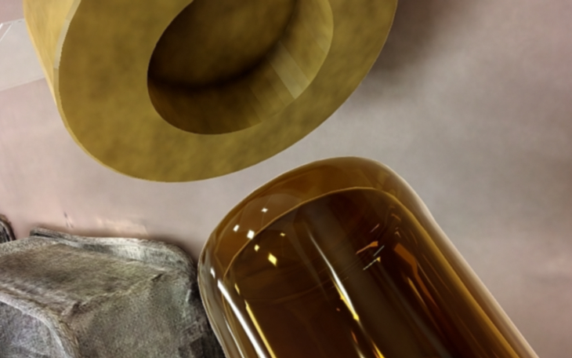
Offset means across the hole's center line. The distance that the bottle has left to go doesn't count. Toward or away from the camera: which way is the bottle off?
Away from the camera

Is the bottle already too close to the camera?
No

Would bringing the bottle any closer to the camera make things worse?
No

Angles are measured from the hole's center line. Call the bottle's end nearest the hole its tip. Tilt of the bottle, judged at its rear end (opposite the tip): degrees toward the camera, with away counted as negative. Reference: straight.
5°

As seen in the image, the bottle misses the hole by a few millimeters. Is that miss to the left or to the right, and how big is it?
To the left, 11 mm

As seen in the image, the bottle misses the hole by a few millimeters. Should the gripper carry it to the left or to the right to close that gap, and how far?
To the right, 11 mm

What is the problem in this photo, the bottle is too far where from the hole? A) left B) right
A
